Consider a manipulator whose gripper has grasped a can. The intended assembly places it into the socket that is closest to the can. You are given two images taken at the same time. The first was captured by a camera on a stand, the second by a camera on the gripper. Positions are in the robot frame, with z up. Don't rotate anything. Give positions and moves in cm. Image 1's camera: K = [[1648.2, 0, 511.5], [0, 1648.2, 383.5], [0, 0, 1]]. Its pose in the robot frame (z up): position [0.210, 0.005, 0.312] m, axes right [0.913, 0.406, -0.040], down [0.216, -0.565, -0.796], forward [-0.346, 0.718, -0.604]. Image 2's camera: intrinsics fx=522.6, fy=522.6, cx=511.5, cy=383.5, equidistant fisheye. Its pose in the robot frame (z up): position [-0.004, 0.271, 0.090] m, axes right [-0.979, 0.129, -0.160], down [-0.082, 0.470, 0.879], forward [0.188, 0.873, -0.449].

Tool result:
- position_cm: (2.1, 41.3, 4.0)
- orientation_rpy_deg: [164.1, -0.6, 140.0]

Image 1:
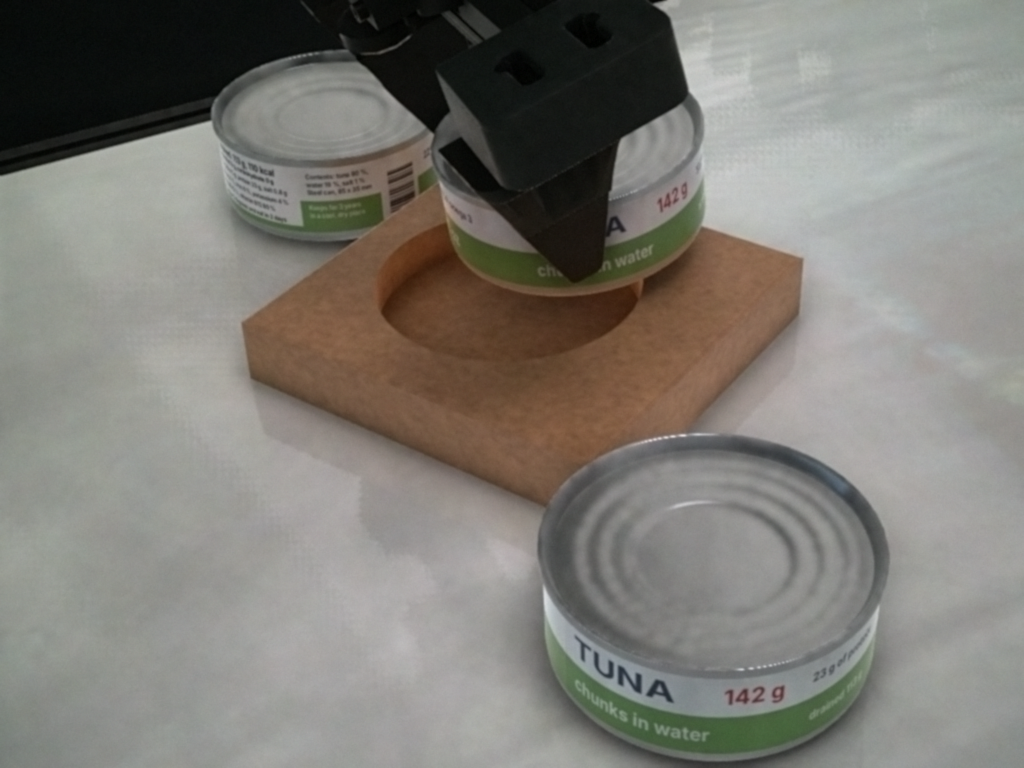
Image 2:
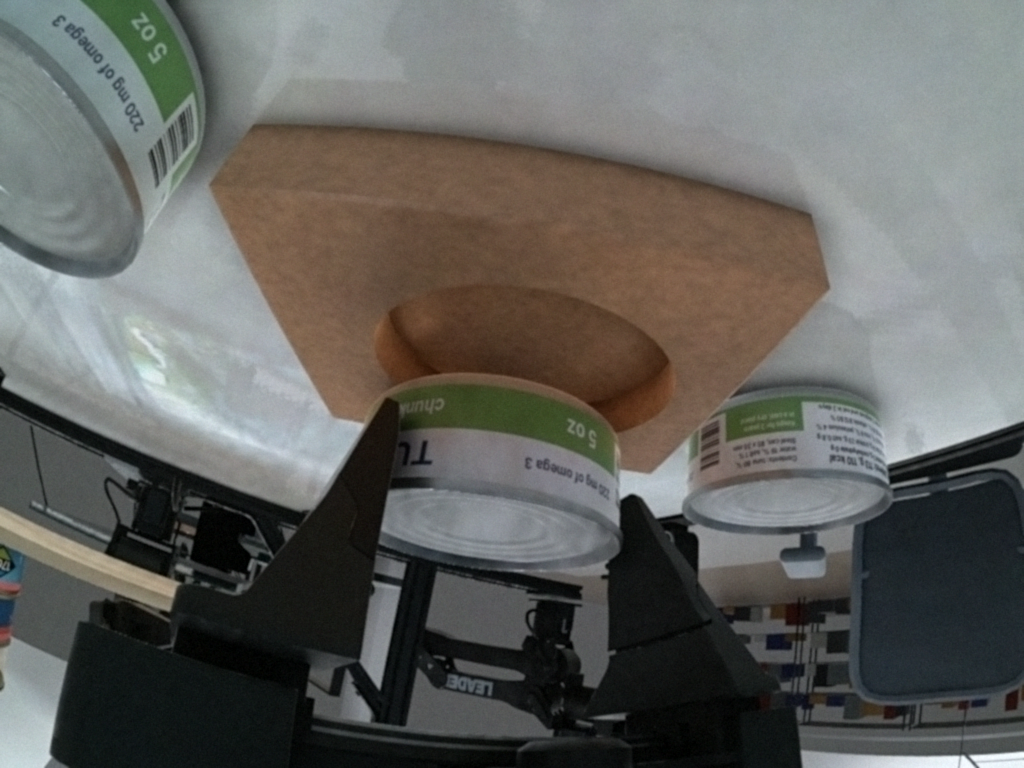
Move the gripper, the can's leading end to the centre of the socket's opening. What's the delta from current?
(-1.2, -3.0, -0.7)
